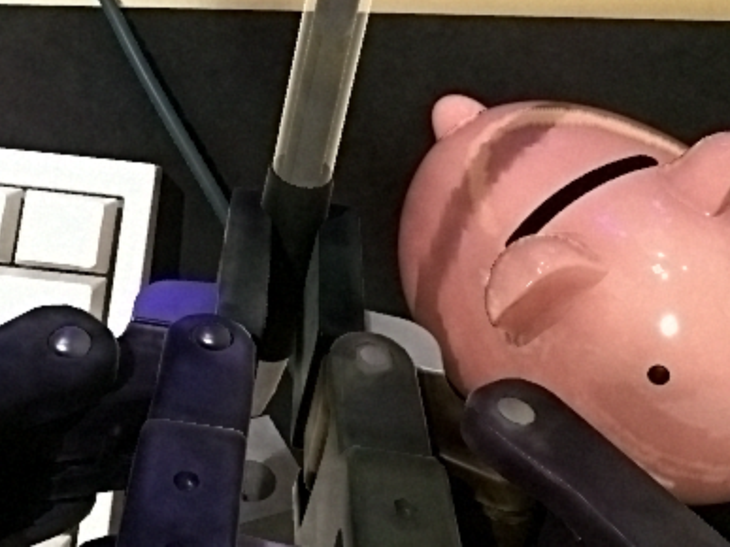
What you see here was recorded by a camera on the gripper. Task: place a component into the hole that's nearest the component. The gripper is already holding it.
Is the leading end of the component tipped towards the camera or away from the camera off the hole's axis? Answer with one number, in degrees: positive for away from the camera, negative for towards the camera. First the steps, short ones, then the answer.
Leading end at (252, 408)
50 mm back along its center line: (297, 193)
If it were straight, that would be at (280, 173)
The difference has a component of 15.1 px towards the camera
At about 3.07 px/mm, that's 15.1 / 3.07 = 4.9 mm
Its tail end leans asin(4.9 / 50) = 6° that way, so its leading end points away from the camera
So: +6

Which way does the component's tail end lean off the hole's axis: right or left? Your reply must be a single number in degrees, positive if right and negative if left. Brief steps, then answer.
Leading end at (252, 408)
50 mm back along its center line: (297, 193)
If it were straight, that would be at (280, 173)
The difference has a component of 18.7 px right
At about 6.01 px/mm, that's 18.7 / 6.01 = 3.1 mm
Its tail end leans asin(3.1 / 50) = 4° that way, so its leading end points left
So: +4

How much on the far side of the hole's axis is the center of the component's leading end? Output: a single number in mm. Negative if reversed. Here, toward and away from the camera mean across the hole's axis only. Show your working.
Leading end at (252, 408), hole at (249, 480)
Gap along the axis ≈ 25.5 mm
Pushed straight in, it lands at (240, 512)
Its miss has a component of 33.3 px towards the camera
Scale that way ≈ 3.94 px/mm
Offset = 33.3 / 3.94 = 8.5 mm
So: -8.5

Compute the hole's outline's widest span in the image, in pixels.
55

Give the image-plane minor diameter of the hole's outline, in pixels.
41

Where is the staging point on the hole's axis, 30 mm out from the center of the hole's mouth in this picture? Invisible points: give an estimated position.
(263, 359)
